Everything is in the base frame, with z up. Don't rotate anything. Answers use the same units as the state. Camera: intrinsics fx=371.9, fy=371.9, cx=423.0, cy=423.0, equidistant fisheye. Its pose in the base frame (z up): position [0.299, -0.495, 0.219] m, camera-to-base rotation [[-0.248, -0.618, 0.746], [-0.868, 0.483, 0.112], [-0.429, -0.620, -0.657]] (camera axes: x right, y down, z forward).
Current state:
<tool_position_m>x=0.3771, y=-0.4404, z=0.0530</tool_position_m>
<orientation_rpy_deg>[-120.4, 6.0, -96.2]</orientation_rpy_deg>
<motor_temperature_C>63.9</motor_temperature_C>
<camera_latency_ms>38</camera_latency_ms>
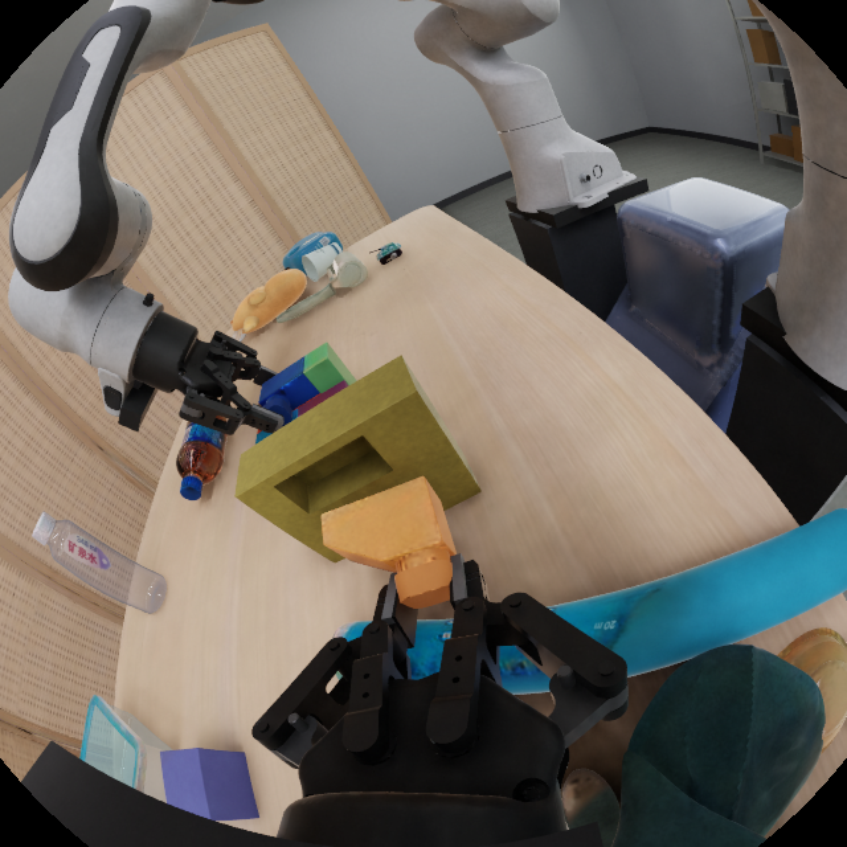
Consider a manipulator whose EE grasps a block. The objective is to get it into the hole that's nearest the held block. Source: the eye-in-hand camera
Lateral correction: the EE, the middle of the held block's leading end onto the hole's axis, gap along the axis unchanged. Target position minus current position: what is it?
x=0.0000, y=0.0217, z=0.0121
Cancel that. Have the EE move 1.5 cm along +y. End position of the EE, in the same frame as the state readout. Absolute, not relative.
x=0.3771, y=-0.4254, z=0.0530
